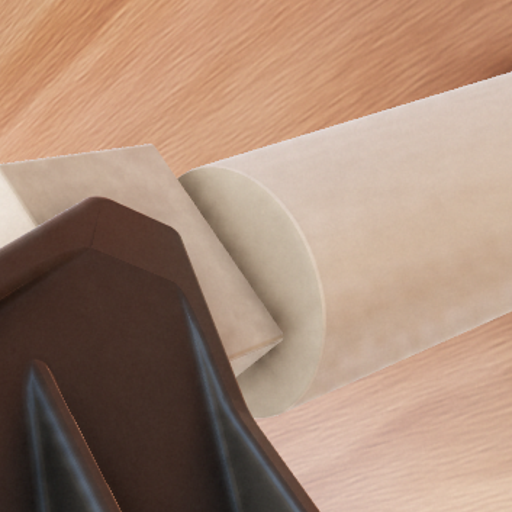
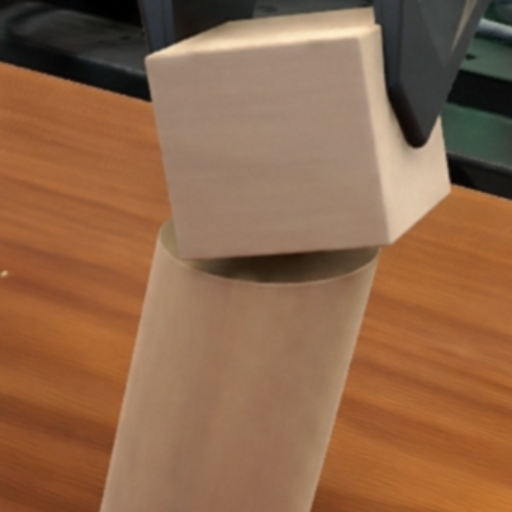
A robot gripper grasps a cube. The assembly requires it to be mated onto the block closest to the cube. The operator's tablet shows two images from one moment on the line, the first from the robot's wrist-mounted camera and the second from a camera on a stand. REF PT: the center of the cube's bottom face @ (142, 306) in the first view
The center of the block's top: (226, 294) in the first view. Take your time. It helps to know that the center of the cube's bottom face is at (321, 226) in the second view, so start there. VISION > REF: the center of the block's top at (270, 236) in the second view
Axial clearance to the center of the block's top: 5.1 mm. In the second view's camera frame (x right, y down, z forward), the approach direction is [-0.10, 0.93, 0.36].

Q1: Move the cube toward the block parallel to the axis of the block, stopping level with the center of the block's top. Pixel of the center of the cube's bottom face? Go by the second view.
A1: (318, 260)

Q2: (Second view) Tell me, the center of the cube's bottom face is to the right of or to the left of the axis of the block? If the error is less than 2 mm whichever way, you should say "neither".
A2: Right

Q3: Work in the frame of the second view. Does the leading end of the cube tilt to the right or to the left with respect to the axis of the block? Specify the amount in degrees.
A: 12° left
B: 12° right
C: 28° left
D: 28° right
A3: B

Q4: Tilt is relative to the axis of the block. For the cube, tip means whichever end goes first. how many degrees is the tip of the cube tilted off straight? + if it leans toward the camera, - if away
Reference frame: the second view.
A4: +10°

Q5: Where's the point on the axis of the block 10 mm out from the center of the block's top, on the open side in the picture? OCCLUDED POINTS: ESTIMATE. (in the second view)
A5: (274, 171)

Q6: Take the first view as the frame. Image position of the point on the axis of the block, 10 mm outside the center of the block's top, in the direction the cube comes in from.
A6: (164, 314)

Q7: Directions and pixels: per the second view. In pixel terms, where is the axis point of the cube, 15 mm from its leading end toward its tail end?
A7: (303, 121)

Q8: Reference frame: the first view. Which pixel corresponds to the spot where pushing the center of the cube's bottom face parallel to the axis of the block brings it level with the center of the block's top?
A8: (173, 297)

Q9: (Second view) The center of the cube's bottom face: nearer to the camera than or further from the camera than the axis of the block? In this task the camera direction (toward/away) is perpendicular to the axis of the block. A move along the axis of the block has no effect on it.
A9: Nearer

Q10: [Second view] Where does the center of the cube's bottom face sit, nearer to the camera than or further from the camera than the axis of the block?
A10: Nearer

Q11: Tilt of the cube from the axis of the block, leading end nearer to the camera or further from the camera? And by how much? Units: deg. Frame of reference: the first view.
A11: Further, 16°
